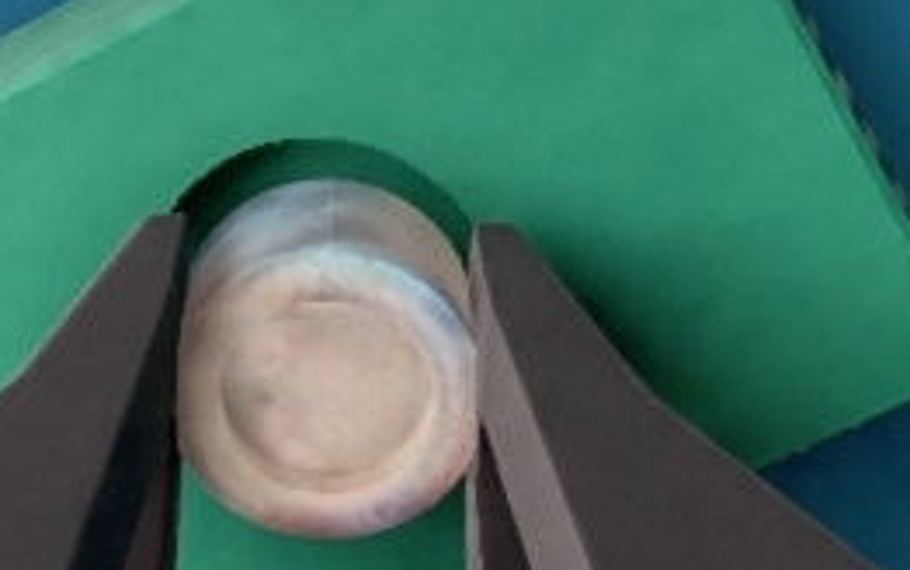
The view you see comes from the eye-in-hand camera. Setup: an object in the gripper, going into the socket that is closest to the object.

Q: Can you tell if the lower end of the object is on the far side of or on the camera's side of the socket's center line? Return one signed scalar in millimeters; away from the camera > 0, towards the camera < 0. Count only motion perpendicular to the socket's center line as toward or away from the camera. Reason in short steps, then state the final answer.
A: Leading end at [327, 316], socket at [322, 307]
Gap along the axis ≈ 3.1 mm
Pushed straight in, it lands at [330, 298]
Its miss has a component of 10.0 px towards the camera
Scale that way ≈ 12.17 px/mm
Offset = 10.0 / 12.17 = 0.8 mm
Answer: -0.8
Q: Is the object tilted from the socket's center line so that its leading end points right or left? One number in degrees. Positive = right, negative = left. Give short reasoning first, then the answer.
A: Leading end at [327, 316]
10 mm back along its center line: [328, 376]
If it were straight, that would be at [316, 376]
The difference has a component of 11.4 px right
At about 14.13 px/mm, that's 11.4 / 14.13 = 0.8 mm
Its tail end leans asin(0.8 / 10) = 5° that way, so its leading end points left
Answer: -5
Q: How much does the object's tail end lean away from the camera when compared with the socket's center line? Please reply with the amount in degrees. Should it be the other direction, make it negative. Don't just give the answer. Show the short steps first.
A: If it were straight, the object would be seen about 25° from end-on
It's seen about 25° from end-on
Its tail end leans 25 - 25 = 0°
Answer: 0
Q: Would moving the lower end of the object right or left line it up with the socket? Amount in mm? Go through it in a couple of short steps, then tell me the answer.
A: Leading end at [327, 316], socket at [322, 307]
Gap along the axis ≈ 3.1 mm
Pushed straight in, it lands at [330, 298]
Its miss has a component of 6.1 px right
Scale that way ≈ 13.11 px/mm
Offset = 6.1 / 13.11 = 0.5 mm
Answer: left, 0.5 mm
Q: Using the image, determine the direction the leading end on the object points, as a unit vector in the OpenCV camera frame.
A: [-0.03, -0.21, 0.98]
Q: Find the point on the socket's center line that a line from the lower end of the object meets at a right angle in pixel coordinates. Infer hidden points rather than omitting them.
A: [319, 325]
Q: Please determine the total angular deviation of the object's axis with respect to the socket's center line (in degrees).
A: 5°
